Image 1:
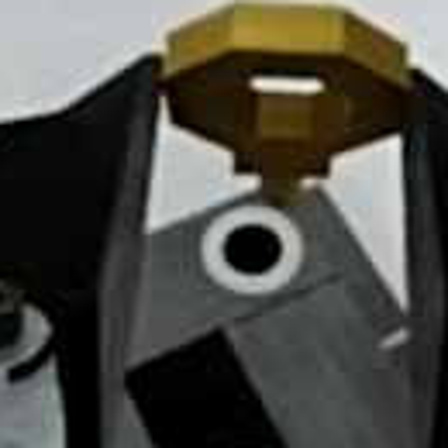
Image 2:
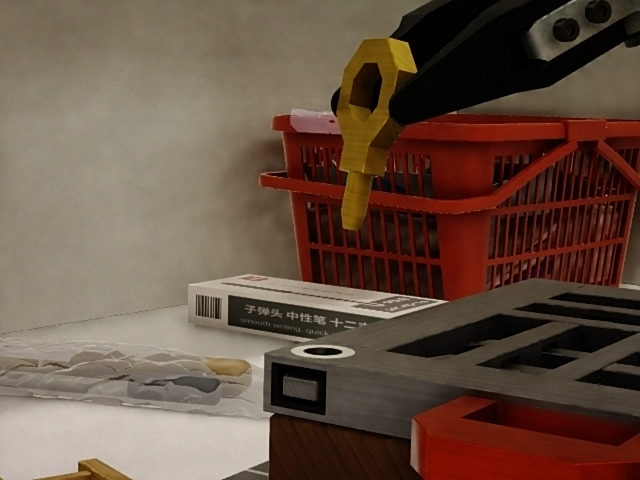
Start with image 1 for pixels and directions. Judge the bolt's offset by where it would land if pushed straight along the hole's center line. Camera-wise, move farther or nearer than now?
Farther

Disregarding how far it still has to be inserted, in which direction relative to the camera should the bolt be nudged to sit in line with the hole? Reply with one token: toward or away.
away

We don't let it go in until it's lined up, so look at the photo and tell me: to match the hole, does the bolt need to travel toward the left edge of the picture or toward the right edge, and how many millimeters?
Toward the left edge, 3.8 mm

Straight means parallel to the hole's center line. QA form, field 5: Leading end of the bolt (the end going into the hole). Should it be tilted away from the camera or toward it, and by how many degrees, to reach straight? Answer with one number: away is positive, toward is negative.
-11°
